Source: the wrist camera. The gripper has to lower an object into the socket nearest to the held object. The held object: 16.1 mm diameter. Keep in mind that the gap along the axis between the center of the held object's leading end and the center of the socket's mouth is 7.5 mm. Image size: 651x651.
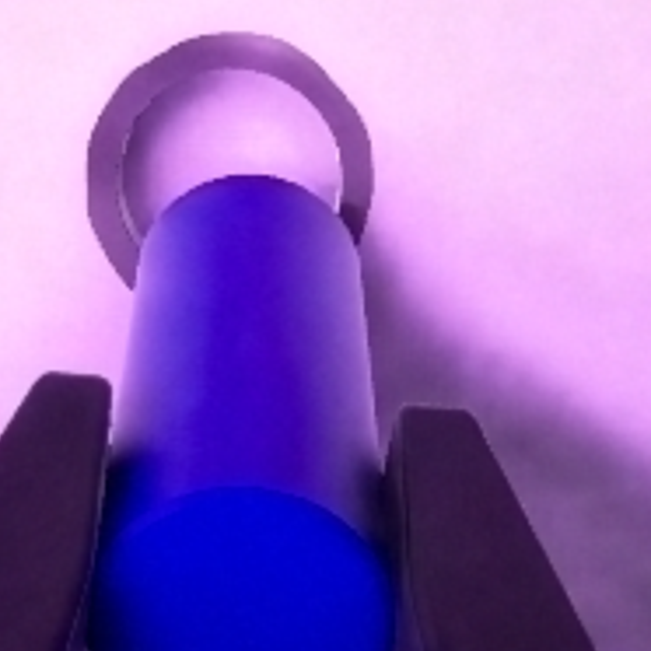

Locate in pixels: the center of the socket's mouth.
(228, 182)

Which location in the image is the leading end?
(248, 276)

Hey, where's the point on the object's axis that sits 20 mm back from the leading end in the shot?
(246, 391)

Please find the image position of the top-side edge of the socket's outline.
(229, 67)

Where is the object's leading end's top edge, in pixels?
(249, 171)

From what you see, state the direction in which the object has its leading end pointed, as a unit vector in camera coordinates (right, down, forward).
[0.04, -0.39, 0.92]

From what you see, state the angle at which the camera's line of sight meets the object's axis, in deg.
22

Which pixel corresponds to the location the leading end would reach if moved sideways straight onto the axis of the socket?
(227, 189)

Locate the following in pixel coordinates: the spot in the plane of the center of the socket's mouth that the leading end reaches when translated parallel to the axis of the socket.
(249, 265)

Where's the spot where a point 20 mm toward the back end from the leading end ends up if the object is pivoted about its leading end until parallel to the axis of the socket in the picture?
(247, 311)

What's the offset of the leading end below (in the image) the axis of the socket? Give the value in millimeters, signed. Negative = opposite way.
6.3

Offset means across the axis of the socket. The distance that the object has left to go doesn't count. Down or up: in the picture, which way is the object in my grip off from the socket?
down

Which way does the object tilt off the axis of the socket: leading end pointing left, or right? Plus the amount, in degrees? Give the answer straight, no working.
0 degrees

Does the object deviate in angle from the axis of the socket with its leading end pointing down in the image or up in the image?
up

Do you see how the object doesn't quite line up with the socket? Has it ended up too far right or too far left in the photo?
It's ended up too far right.

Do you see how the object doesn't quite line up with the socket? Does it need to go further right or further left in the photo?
It needs to go further left.
